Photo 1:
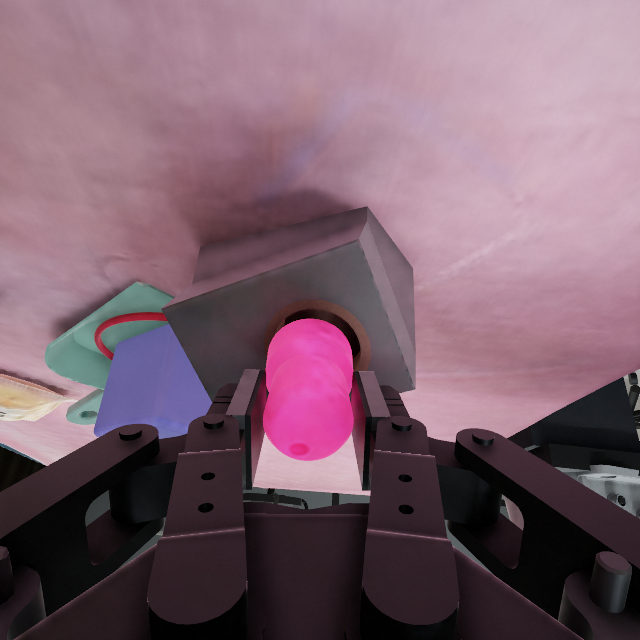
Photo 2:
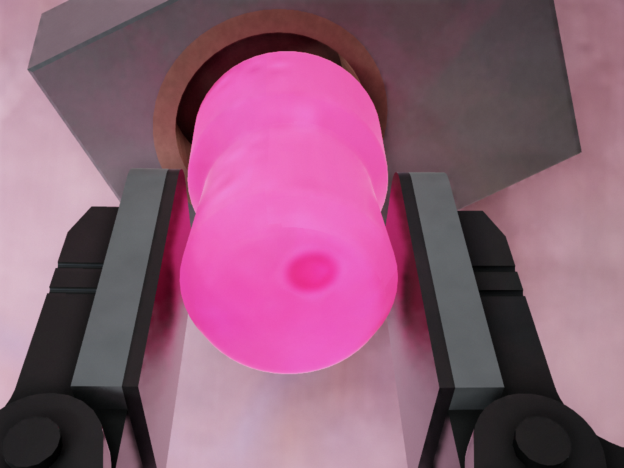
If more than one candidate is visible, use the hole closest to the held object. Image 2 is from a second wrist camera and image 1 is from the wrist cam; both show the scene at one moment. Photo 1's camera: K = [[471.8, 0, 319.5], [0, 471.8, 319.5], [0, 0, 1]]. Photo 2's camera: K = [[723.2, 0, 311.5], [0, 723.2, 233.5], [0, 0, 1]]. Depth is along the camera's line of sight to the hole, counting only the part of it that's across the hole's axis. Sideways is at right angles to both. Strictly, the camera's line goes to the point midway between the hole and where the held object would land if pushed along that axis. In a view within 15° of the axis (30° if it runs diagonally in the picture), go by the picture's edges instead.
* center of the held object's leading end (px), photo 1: x=310, y=354
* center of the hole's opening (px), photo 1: x=316, y=349
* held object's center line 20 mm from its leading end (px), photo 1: x=309, y=381
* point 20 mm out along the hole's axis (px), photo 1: x=305, y=375
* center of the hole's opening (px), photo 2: x=273, y=128
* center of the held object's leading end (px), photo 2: x=287, y=136
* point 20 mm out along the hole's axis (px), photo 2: x=296, y=181
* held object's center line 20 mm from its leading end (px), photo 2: x=288, y=192
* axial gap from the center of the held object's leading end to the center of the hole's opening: 4.1 mm
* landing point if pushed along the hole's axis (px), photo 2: x=283, y=126
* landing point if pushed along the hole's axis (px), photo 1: x=312, y=349
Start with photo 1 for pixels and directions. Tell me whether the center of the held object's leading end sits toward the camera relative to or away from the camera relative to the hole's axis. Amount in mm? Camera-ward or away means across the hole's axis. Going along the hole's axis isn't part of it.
0.8 mm away
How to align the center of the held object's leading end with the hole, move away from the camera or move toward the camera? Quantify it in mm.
0.8 mm toward
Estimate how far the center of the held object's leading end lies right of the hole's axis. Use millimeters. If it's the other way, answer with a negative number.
-1.6
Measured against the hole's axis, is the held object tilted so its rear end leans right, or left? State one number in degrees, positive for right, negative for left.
10
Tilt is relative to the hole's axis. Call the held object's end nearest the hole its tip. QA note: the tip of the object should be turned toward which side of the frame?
Right
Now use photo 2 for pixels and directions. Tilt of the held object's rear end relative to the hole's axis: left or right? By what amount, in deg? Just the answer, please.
10° left
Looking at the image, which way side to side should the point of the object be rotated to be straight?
Left
